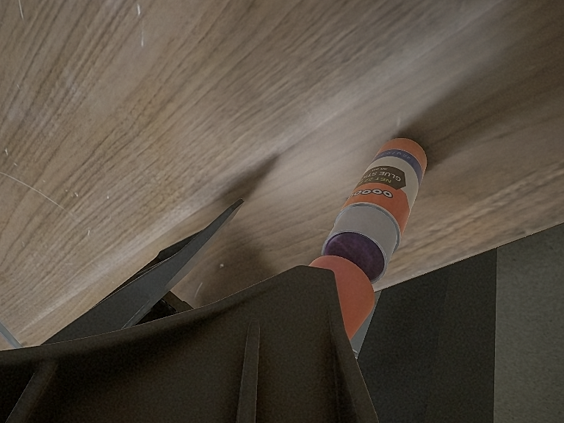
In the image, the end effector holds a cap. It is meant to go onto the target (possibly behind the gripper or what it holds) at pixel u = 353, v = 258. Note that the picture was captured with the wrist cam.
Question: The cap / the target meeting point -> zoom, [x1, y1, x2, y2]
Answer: [290, 210, 430, 350]
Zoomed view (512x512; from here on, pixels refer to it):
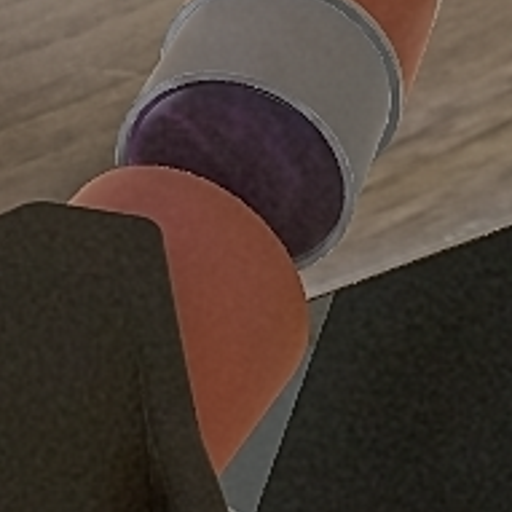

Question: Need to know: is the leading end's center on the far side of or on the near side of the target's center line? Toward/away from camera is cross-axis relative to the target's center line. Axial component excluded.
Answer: Far side

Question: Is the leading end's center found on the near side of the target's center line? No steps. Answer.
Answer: No

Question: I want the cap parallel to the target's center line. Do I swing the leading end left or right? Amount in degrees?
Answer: Left, 10 degrees

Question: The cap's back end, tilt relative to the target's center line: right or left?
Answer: Left
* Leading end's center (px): (180, 286)
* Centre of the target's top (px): (231, 178)
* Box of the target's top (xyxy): [115, 71, 354, 279]
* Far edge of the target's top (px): (190, 263)
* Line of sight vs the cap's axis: 43 degrees
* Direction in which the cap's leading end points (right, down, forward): [0.54, -0.39, 0.74]
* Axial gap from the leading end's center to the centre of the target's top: 9 mm
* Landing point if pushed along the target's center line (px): (206, 233)
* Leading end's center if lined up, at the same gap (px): (205, 230)
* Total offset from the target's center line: 8 mm
